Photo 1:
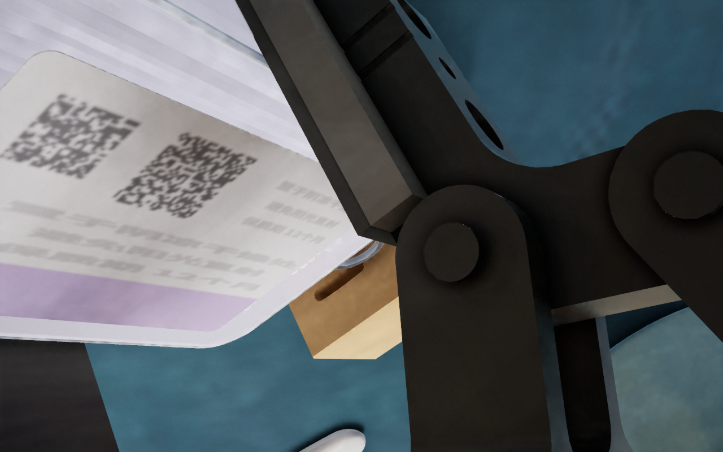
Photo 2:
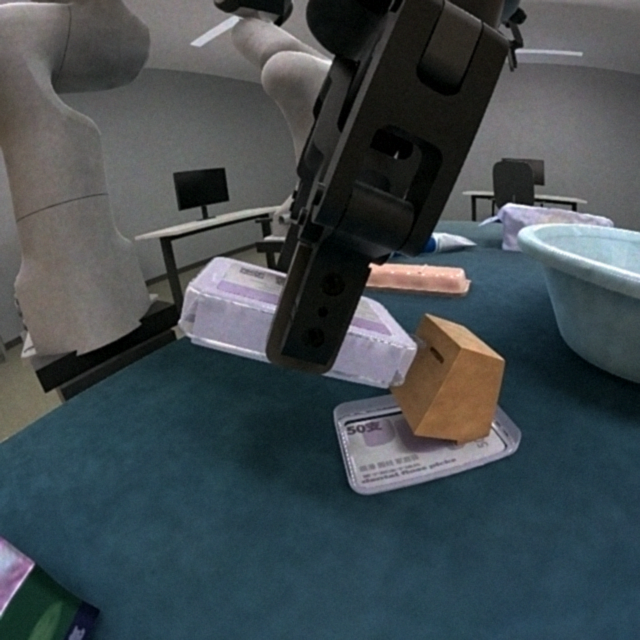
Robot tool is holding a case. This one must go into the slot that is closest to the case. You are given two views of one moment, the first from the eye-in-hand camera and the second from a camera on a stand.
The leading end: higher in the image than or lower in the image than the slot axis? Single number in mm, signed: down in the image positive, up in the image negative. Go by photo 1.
-6.7

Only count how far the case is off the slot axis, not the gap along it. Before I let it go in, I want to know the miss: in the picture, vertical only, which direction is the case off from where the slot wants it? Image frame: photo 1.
Up

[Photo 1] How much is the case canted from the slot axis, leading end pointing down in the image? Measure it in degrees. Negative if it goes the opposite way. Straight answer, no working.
1

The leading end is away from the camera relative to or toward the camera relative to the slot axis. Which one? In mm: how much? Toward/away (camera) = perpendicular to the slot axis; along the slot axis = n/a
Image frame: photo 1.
7.6 mm toward
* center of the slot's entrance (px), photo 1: (338,280)
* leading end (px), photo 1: (371,254)
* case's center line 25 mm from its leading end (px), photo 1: (299,234)
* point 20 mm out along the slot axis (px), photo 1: (281,270)
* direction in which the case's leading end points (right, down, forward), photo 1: [0.51, 0.17, 0.84]
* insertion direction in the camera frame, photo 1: [0.51, 0.15, 0.85]
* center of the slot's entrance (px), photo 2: (436,354)
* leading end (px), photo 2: (424,343)
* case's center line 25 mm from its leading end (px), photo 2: (377,330)
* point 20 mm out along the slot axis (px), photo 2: (398,344)
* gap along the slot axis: 1.8 mm
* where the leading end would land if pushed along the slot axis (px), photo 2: (427,344)
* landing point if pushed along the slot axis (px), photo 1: (376,255)

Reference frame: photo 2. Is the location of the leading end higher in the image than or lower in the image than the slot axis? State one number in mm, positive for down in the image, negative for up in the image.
-3.5

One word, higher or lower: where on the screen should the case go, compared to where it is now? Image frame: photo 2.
lower

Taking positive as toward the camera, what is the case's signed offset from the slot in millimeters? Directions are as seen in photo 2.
-9.5 mm

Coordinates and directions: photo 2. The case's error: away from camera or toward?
Away from the camera.
